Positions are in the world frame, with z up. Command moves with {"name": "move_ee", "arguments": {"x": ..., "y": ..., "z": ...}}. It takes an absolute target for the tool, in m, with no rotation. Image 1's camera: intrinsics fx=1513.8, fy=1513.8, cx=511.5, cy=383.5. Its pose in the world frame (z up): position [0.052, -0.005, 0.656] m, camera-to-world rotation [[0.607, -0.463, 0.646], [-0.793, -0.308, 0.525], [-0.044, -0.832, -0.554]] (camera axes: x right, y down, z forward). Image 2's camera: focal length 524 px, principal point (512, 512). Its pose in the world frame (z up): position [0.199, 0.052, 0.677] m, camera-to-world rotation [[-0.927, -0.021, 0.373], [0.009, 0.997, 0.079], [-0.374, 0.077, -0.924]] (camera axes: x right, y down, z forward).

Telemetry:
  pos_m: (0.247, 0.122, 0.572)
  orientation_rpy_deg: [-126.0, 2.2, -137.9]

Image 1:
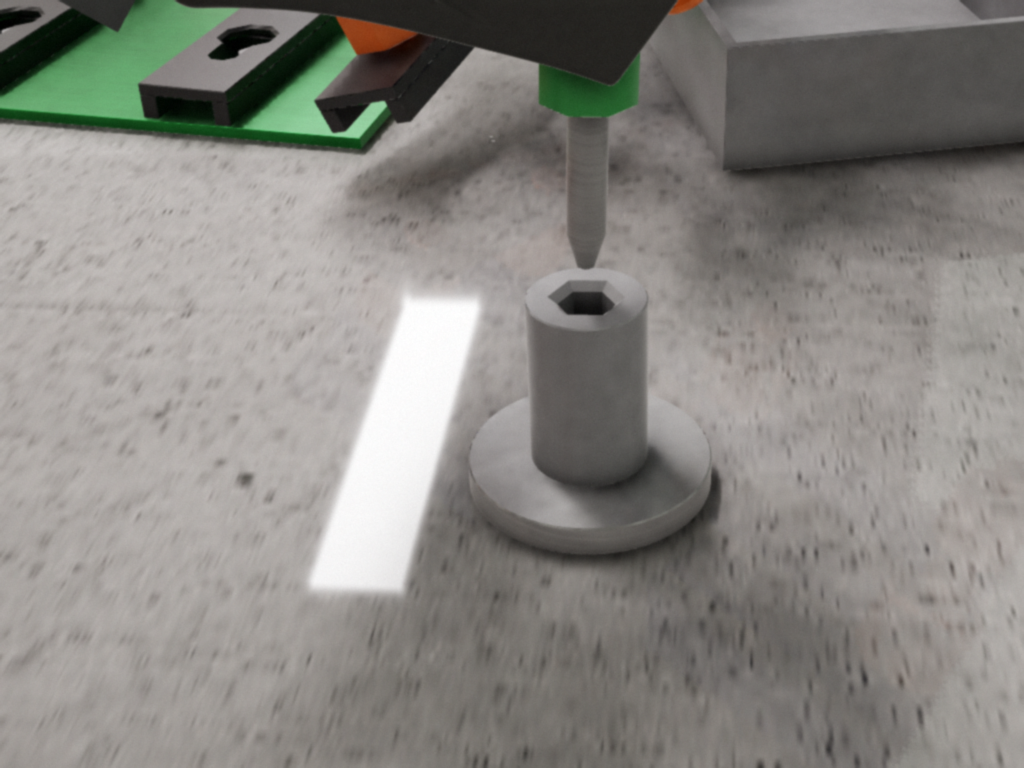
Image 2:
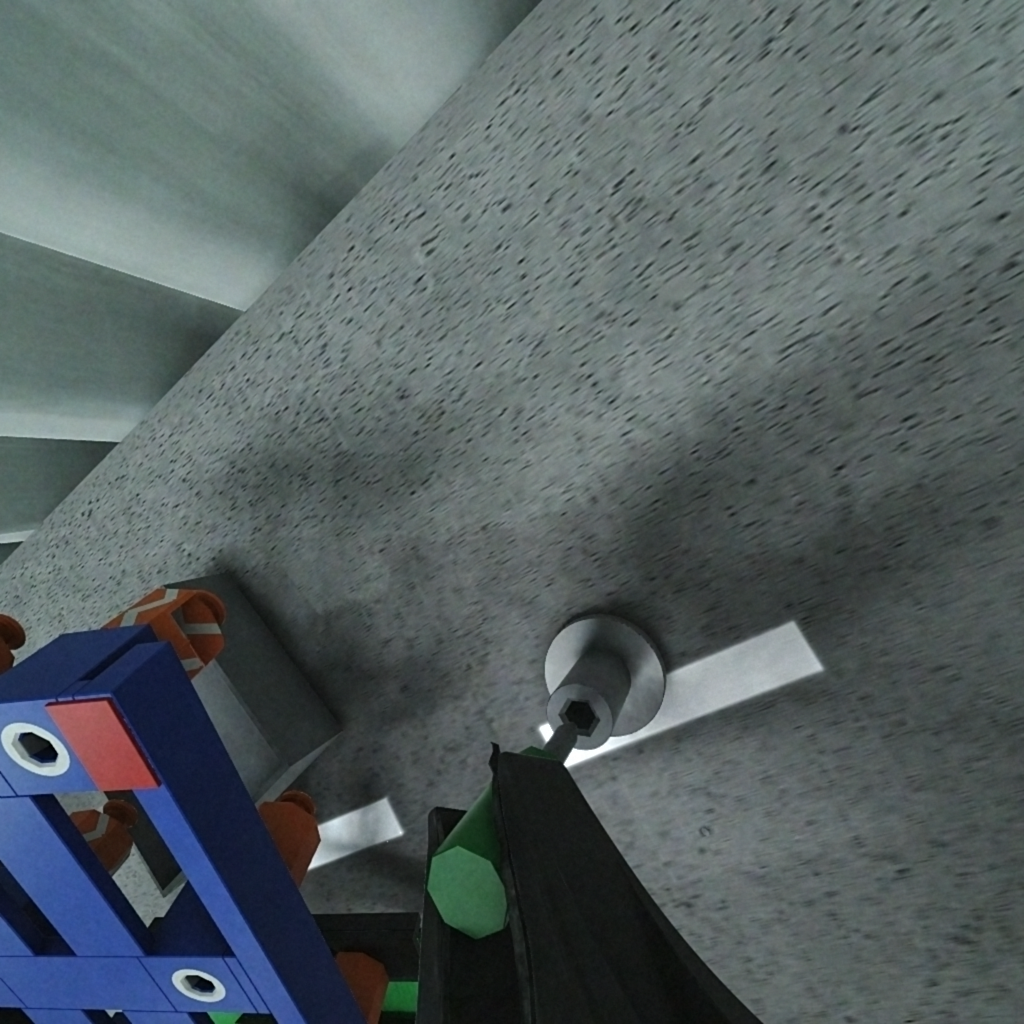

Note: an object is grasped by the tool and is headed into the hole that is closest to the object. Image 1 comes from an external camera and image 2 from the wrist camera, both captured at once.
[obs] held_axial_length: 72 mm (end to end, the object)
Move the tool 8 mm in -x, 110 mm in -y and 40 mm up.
{"name": "move_ee", "arguments": {"x": 0.239, "y": 0.012, "z": 0.612}}
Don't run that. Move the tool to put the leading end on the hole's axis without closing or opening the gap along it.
{"name": "move_ee", "arguments": {"x": 0.246, "y": 0.122, "z": 0.572}}
